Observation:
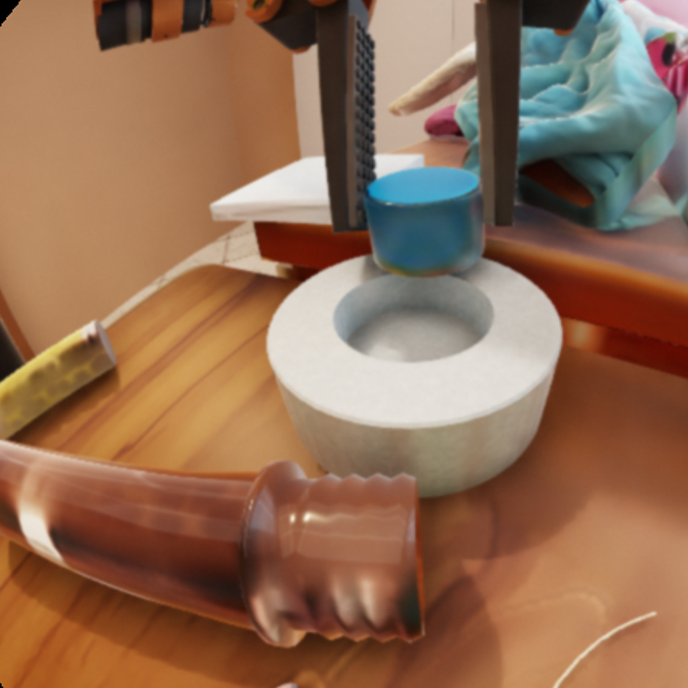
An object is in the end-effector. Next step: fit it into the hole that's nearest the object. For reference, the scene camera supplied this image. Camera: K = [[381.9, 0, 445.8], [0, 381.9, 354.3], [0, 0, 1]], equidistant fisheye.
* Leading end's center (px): (428, 248)
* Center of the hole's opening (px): (413, 309)
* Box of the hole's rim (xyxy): [333, 271, 493, 362]
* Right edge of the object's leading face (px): (483, 244)
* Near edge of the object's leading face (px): (430, 278)
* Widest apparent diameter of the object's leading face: 110 px
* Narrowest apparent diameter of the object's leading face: 54 px
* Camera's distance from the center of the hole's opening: 9.0 cm
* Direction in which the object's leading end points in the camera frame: [0.05, 0.70, 0.71]
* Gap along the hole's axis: 2.9 mm
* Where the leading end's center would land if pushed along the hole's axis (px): (428, 257)
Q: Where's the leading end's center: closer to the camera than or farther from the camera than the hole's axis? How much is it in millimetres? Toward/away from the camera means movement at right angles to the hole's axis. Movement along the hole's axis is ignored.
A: 27.8 mm farther
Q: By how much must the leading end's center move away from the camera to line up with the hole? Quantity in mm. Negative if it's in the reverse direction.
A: -27.8
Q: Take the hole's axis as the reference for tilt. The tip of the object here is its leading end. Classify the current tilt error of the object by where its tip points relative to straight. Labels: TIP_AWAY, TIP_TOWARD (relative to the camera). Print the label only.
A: TIP_AWAY
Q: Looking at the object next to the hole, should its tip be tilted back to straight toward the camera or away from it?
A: Its tip should be tilted back toward the camera.
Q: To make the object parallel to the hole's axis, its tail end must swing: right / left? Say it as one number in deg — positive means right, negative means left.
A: 4.3
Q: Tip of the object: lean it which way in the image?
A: Left
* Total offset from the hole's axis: 28.1 mm
